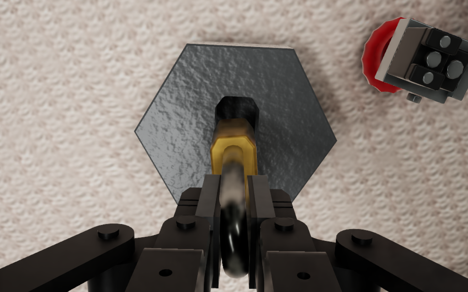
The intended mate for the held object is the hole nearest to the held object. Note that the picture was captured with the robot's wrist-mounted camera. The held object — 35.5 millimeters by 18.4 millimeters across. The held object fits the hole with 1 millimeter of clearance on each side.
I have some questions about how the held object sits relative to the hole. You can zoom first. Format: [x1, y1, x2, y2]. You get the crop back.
[130, 30, 380, 280]
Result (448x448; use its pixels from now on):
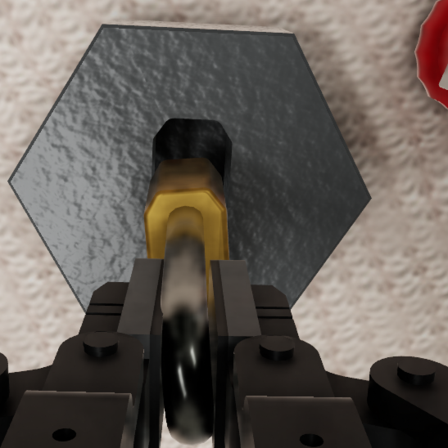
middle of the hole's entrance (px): (190, 190)
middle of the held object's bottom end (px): (189, 223)
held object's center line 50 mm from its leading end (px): (188, 298)
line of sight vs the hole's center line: 14°

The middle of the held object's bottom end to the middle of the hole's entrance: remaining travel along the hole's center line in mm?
Can't tell exactly when looking along the axis: about 0 to 21 mm. A side view would settle it.
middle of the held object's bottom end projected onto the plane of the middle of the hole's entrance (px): (189, 221)
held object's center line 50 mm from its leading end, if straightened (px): (189, 293)

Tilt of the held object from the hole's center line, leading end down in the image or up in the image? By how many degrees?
up, 1°

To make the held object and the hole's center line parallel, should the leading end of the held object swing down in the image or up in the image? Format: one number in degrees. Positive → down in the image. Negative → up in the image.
1

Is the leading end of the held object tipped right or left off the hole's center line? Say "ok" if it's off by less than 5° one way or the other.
ok

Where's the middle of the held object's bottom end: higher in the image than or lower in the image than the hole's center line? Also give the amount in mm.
lower, 8.4 mm

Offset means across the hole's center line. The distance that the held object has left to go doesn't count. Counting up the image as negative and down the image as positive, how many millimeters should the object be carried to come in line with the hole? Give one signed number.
-8.4 mm

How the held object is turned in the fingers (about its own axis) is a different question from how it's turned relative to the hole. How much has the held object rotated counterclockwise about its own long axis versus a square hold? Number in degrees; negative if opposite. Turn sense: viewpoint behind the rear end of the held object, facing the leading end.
5

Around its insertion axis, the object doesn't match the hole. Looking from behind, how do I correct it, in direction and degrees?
Clockwise by 7°
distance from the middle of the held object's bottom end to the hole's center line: 8.5 mm
